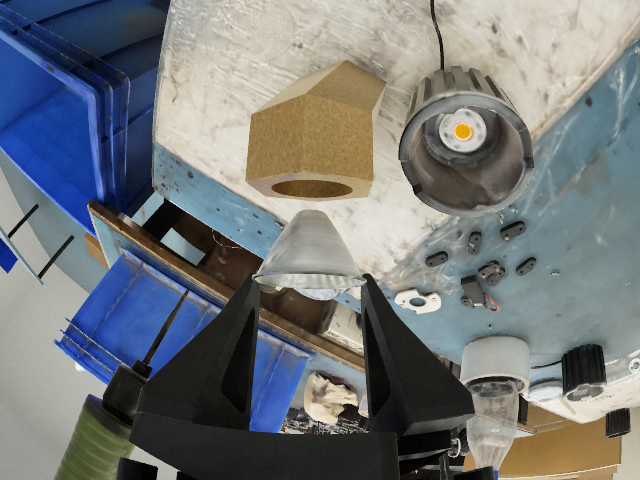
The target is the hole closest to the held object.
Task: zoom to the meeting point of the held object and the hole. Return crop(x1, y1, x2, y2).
crop(230, 120, 420, 310)
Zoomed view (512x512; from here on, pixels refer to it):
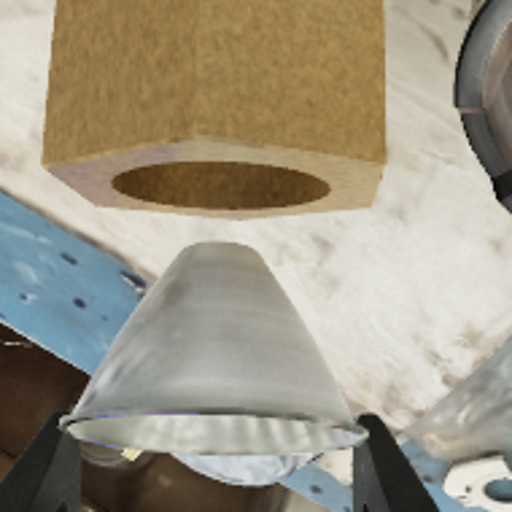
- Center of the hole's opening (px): (220, 188)
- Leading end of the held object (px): (220, 255)
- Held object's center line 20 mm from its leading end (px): (215, 371)
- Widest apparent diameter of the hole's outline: 219 px
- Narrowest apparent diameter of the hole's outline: 48 px
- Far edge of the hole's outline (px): (220, 209)
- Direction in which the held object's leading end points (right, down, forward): [0.03, -0.96, 0.27]
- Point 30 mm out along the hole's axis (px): (215, 366)
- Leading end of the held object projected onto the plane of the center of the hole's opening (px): (222, 190)
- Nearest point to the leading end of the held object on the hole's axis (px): (218, 254)

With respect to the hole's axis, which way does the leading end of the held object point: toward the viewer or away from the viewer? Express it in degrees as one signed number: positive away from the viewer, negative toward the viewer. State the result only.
12

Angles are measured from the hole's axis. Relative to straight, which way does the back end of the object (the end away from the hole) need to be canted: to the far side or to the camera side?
Far side

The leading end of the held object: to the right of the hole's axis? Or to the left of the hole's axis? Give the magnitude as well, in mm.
0 mm

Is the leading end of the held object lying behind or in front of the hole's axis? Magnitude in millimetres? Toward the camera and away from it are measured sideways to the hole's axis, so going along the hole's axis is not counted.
2 mm behind
